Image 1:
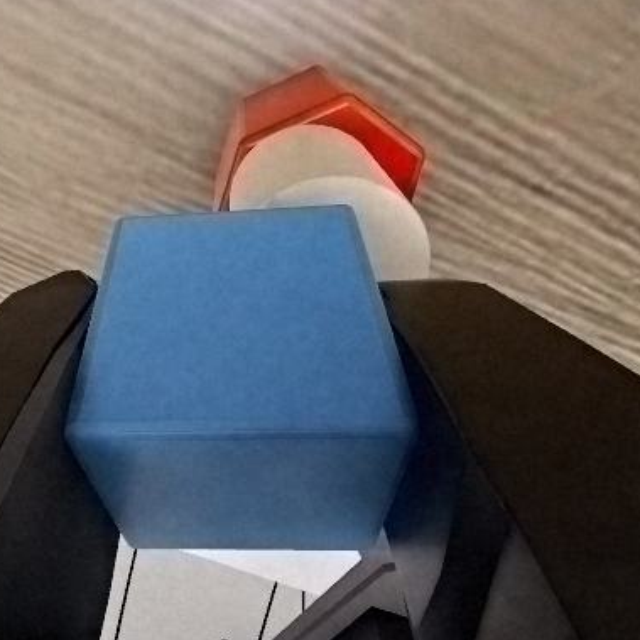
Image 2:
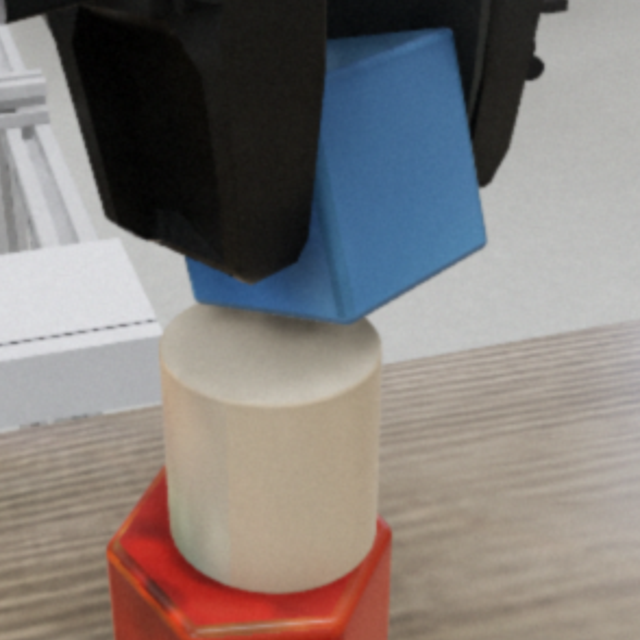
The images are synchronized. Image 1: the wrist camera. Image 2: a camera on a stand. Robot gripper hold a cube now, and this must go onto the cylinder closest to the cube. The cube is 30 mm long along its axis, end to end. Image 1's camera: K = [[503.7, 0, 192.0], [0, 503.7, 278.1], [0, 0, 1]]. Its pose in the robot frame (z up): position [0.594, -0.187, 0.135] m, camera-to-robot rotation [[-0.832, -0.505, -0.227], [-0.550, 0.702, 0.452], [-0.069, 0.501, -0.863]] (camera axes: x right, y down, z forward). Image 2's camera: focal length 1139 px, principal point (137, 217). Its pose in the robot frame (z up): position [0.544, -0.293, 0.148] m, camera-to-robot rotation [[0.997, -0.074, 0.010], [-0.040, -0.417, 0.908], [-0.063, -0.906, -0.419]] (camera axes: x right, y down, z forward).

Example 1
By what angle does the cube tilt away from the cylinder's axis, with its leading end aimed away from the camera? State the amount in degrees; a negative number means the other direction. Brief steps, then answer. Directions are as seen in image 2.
If it were straight, the cube would be seen about 62° from end-on
It's seen about 72° from end-on
Its rear end leans 72 - 62 = 10° away from the camera, so its leading end points towards the camera
Answer: -10
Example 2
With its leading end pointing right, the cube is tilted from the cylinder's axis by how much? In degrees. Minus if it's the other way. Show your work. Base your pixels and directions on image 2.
Leading end at (339, 276)
10 mm back along its center line: (325, 205)
If it were straight, that would be at (340, 208)
The difference has a component of 14.6 px left
At about 7.7 px/mm, that's 14.6 / 7.7 = 1.9 mm
Its rear end leans asin(1.9 / 10) = 11° that way, so its leading end points right
Answer: 11
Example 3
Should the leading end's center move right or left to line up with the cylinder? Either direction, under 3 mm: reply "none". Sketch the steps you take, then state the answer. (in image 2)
Leading end at (339, 276), cylinder at (269, 339)
Gap along the axis ≈ 4.3 mm
Pushed straight on, it lands at (339, 304)
Its miss has a component of 69.9 px right
Scale that way ≈ 7.6 px/mm
Offset = 69.9 / 7.6 = 9.2 mm
Answer: left
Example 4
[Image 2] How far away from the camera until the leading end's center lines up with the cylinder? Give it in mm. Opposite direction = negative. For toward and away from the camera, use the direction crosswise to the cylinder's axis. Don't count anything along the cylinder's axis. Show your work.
Image 2: leading end at (339, 276), cylinder at (269, 339)
Image 1: leading end at (236, 288), cylinder at (327, 272)
Let g be the gap along the axis, d the offset away from image 2's camera, and s the offset to the right in image 2
s ≈ 9.2 mm
In image 2 it looks 8.4 mm out along the axis: 0.86 g + 0.52 d - 0.02 s = 8.4
In image 1 it looks -12.4 mm across the axis (right is positive): -0.92 d - 0.4 s = -12.4
Solving: g = 4.3 mm, d = 9.5 mm
Answer: -9.5
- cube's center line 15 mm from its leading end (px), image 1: (239, 378)
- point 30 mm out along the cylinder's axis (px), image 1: (379, 428)
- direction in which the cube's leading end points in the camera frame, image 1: [0.04, -0.70, 0.71]
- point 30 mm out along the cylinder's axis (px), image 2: (265, 122)
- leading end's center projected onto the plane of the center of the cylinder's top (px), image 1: (236, 273)
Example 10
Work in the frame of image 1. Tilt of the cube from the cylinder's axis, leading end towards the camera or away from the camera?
towards
